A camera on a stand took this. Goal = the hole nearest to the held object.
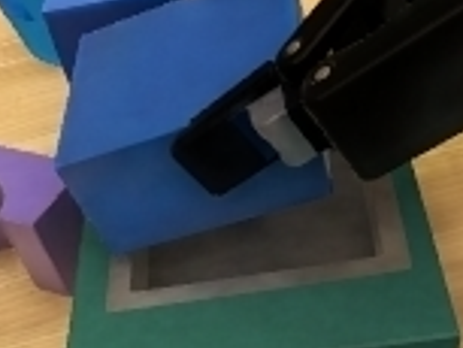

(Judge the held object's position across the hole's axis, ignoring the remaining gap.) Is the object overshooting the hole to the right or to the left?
left
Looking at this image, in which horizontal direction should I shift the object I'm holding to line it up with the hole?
To the right.
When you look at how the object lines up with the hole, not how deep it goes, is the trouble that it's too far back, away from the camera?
Yes
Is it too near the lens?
No
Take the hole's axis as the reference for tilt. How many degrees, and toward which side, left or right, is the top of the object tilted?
10 degrees, left
